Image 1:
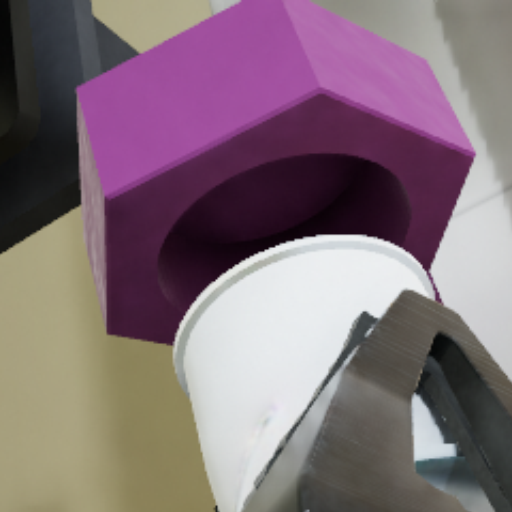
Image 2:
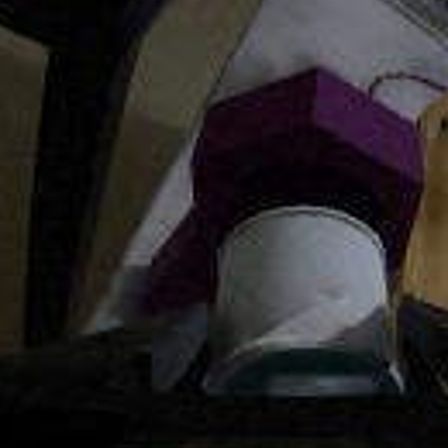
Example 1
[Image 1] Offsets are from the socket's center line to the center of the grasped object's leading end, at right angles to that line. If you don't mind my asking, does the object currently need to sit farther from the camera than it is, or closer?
farther
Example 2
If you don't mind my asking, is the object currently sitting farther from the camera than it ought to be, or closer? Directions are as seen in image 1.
closer
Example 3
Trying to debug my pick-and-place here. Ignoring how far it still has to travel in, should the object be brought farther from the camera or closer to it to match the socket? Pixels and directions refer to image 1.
Farther
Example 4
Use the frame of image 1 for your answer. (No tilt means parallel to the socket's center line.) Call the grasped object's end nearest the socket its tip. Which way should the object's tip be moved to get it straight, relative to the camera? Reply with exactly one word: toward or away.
toward
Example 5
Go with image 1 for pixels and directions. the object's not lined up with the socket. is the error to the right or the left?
to the left
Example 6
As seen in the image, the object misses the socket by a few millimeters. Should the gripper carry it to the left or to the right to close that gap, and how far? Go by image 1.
To the right, 2.3 mm
